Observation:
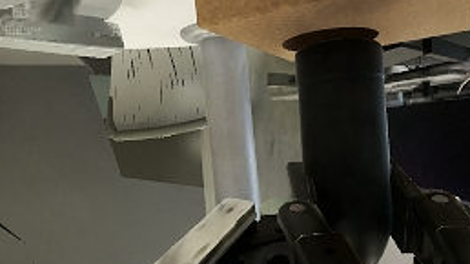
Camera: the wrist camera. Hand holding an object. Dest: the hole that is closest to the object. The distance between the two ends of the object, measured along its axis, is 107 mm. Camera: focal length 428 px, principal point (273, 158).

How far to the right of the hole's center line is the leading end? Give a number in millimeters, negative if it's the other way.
+2.6
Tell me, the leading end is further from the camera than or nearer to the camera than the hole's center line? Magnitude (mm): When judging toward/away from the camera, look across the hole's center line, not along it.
Can't tell exactly from this view: probably between 1.0 mm nearer and 12.0 mm further. I'd look again from closer, or from another side.
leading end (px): (337, 48)
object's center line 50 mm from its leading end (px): (346, 184)
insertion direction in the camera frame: [-0.09, -0.99, -0.04]
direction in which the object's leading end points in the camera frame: [-0.07, -1.00, -0.02]
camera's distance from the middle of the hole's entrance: 16.0 cm
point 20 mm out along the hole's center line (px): (334, 96)
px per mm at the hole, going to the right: 2.8
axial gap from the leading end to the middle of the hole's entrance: 2.2 mm
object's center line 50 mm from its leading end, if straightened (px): (349, 183)
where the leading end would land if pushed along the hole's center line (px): (337, 42)
